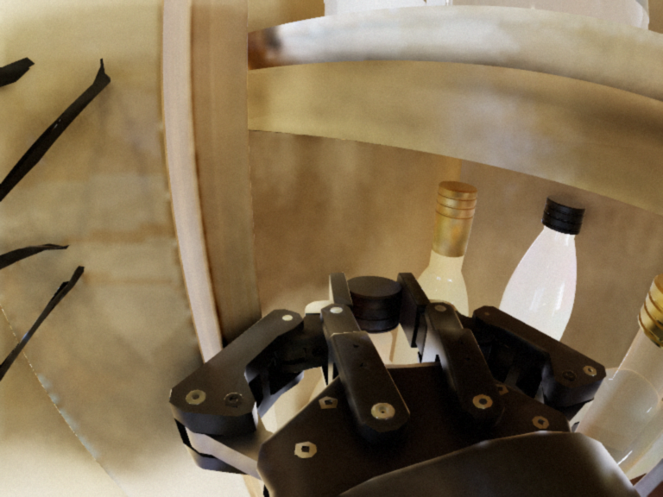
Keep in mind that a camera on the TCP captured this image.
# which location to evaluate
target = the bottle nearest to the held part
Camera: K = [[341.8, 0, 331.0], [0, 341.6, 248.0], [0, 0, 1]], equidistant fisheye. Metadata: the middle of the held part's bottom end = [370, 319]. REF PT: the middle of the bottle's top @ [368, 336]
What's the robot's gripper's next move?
Swing the held part's rear end 10.2 deg nearer to the camera, pivoting on its lower end. Move the held part 4.2 mm nearer to the camera. Then slide it straight on.
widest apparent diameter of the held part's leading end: 59 px
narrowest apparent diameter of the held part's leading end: 26 px
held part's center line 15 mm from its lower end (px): [372, 292]
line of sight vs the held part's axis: 63.3 deg
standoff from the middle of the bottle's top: 7.4 mm
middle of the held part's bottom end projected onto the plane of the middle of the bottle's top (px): [369, 331]
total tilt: 10.3 deg
